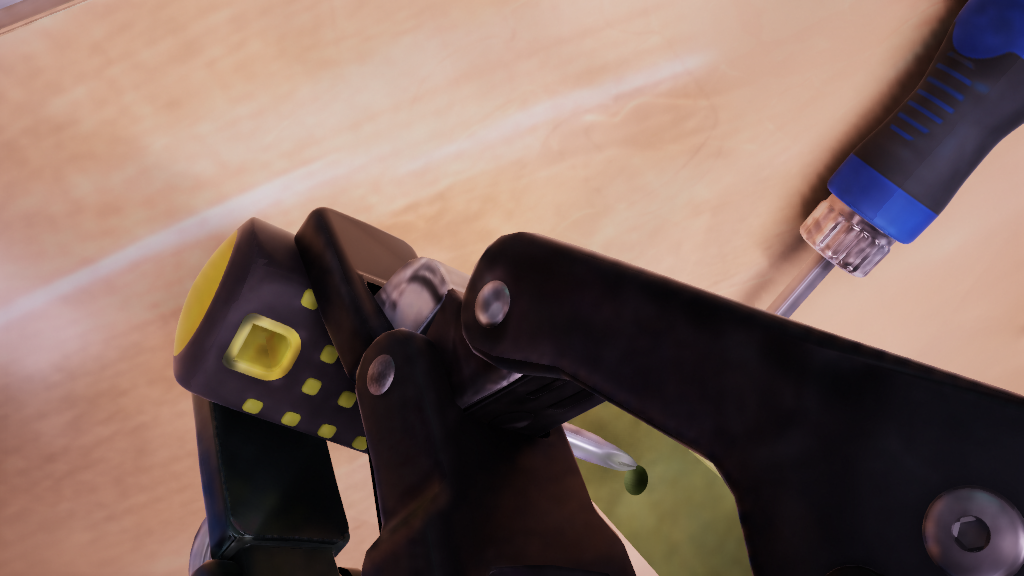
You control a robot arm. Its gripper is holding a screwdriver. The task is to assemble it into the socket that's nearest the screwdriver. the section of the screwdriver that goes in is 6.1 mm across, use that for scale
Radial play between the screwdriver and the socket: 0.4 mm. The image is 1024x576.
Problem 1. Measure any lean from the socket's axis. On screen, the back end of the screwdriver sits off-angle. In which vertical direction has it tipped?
Up
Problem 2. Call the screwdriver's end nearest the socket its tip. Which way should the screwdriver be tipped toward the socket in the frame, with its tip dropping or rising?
rising
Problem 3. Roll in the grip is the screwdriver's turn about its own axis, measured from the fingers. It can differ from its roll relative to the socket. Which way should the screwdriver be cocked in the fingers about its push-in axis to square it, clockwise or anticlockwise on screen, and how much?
clockwise, 24°
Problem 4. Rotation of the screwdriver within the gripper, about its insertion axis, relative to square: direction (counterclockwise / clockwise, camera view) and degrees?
counterclockwise, 24°
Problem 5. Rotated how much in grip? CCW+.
+24°
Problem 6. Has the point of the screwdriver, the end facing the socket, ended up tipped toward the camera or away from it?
Toward the camera
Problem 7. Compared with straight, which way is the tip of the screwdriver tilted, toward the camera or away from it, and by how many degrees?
Toward the camera, 9°
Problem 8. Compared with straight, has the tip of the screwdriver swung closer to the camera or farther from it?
closer
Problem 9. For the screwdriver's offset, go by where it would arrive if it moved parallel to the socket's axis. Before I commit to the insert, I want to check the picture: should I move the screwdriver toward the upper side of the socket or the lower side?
Move it toward the lower side in the picture.
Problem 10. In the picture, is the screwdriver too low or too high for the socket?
It's too high in the picture.
